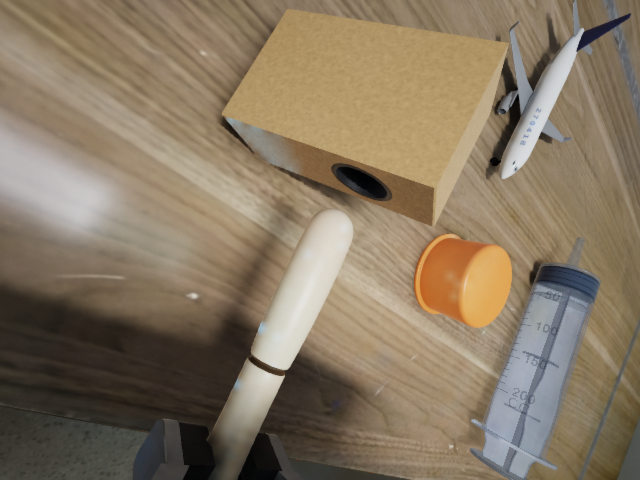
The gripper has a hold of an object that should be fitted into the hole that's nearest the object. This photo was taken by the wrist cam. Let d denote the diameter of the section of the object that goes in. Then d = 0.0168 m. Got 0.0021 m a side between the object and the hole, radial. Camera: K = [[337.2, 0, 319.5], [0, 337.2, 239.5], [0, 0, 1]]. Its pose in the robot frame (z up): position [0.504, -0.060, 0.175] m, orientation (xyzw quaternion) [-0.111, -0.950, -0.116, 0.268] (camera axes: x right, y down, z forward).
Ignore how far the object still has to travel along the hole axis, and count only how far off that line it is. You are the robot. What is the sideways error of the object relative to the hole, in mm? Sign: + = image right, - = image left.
-1.9 mm
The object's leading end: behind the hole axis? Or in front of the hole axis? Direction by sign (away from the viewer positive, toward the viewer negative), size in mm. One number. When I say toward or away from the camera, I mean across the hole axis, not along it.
-5.5
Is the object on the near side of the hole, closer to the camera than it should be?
Yes
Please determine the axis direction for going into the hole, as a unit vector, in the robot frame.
[-0.70, -0.72, 0.00]
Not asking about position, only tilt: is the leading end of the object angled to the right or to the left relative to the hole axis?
left
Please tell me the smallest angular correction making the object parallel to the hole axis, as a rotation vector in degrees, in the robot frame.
[-1, 1, -3]
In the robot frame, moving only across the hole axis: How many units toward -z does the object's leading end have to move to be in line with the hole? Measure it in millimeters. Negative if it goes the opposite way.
3.4
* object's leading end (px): x=339, y=211
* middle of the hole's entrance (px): x=361, y=183
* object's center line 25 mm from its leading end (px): x=308, y=276
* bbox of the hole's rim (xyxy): [336, 166, 387, 198]
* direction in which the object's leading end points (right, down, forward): [0.43, -0.89, 0.14]
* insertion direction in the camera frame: [0.47, -0.87, 0.14]
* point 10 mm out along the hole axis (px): x=348, y=206
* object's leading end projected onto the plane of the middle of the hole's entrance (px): x=359, y=176
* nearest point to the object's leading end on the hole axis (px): x=342, y=217
